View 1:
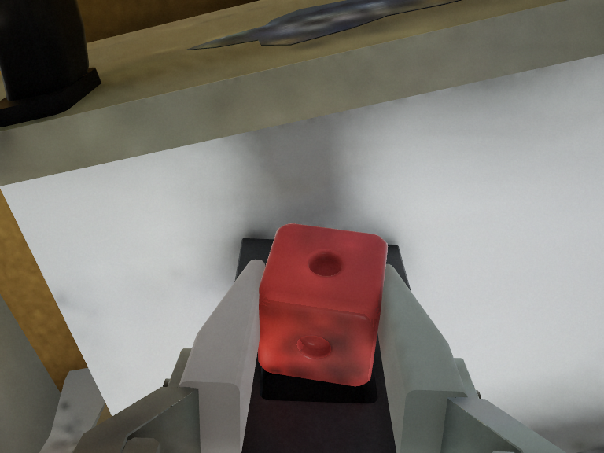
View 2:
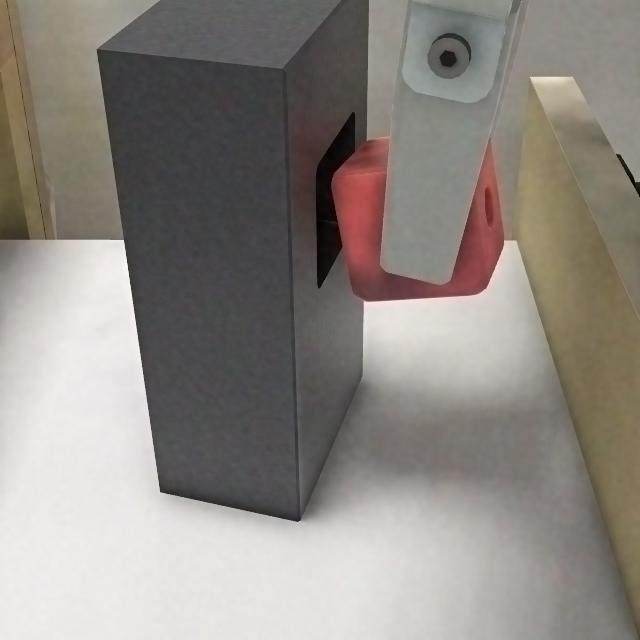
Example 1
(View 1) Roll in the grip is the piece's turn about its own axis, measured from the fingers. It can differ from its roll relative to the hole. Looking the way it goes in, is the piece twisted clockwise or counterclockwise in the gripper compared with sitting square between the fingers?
It's twisted clockwise in the gripper.
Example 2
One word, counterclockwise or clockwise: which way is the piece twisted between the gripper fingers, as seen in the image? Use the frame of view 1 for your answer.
clockwise
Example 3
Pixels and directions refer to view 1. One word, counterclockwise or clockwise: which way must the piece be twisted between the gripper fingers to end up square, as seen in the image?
counterclockwise
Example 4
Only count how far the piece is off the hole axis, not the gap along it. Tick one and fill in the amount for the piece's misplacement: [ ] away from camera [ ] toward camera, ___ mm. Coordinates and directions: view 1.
Away from camera, 4.5 mm
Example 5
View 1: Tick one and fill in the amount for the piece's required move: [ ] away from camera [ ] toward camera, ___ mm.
Toward camera, 4.5 mm
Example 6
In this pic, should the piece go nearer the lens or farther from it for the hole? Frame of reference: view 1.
Nearer
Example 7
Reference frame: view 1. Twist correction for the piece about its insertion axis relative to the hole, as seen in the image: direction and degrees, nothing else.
counterclockwise 10°
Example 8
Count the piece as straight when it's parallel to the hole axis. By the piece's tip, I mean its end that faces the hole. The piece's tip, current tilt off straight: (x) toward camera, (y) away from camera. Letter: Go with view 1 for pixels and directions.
y
